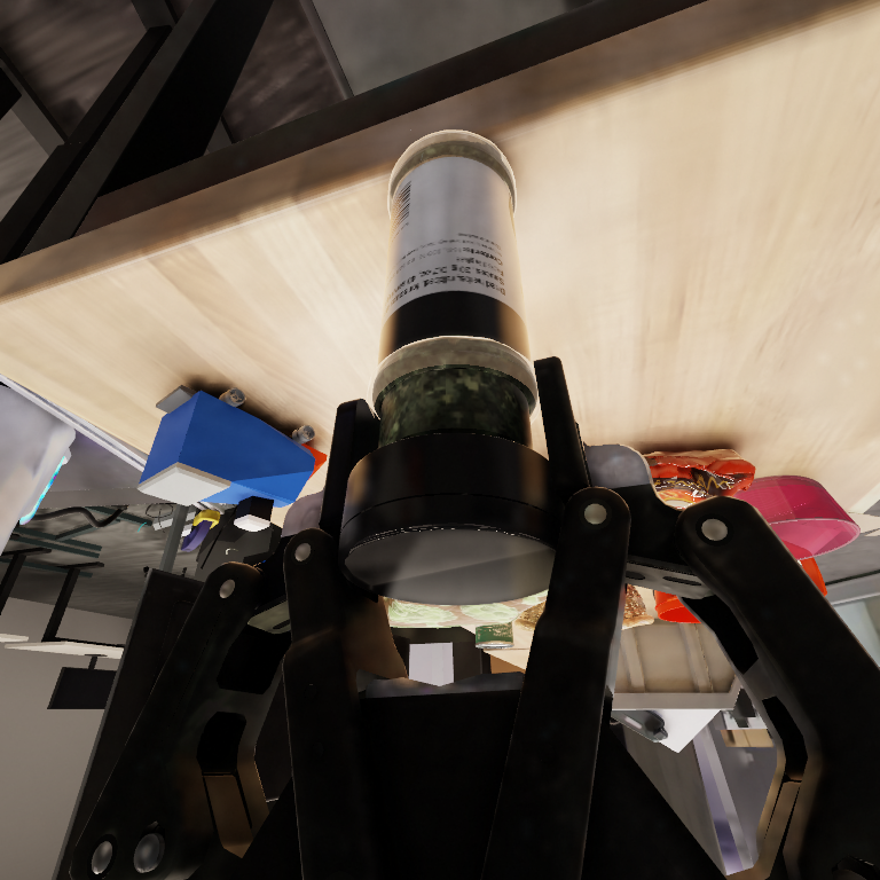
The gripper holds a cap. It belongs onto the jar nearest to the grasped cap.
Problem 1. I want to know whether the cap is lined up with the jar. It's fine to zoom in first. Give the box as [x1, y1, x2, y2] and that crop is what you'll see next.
[270, 340, 610, 680]
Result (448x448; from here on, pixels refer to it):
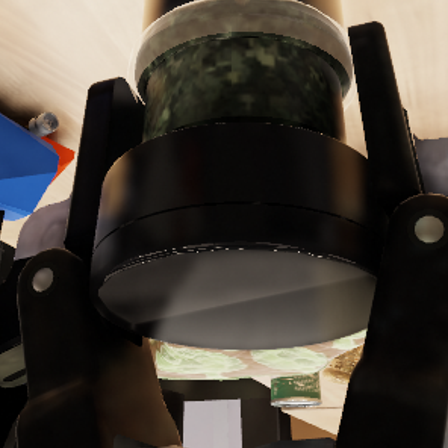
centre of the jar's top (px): [244, 169]
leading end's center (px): [242, 201]
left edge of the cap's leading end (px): [104, 202]
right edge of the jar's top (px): [348, 168]
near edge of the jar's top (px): [243, 115]
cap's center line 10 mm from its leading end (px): [242, 253]
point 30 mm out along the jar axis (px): [246, 322]
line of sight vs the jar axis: 63°
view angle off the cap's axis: 62°
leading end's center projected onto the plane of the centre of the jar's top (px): [241, 149]
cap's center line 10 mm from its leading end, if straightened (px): [242, 255]

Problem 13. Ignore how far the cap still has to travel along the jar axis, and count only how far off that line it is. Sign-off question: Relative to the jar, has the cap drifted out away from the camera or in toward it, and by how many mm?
In toward the camera, 9 mm

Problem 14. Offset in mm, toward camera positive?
9 mm

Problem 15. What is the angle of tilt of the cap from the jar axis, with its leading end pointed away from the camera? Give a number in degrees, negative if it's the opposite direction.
+5

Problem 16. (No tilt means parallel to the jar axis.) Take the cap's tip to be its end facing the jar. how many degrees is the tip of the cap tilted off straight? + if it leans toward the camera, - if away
-5°
